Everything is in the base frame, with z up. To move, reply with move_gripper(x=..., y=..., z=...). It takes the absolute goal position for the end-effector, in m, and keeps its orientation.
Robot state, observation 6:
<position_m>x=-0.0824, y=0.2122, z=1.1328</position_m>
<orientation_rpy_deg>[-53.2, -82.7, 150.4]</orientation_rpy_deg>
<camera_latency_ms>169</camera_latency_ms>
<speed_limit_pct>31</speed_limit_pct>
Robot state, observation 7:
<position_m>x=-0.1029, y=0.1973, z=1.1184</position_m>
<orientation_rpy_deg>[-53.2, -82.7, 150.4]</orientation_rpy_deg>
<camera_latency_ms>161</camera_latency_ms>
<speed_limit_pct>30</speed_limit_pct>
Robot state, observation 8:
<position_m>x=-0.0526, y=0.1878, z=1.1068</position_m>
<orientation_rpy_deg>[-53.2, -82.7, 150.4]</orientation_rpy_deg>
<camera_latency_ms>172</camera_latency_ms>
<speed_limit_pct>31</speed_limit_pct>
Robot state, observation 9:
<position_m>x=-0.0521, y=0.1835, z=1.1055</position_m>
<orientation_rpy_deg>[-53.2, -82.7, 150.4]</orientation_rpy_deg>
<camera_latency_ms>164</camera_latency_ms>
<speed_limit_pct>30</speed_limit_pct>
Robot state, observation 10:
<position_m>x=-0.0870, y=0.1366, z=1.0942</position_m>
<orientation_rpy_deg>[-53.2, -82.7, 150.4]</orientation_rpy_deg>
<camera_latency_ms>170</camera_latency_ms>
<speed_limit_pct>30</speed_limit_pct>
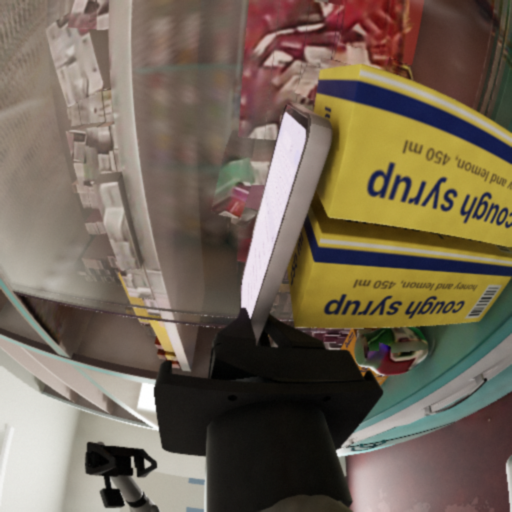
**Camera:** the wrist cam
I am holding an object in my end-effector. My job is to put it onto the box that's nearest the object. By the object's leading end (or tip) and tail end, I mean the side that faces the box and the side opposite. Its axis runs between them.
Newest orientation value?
[-53.2, -82.7, 150.4]
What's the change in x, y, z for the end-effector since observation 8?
x=-0.0344, y=-0.0512, z=-0.0126
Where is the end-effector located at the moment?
x=-0.0870, y=0.1366, z=1.0942
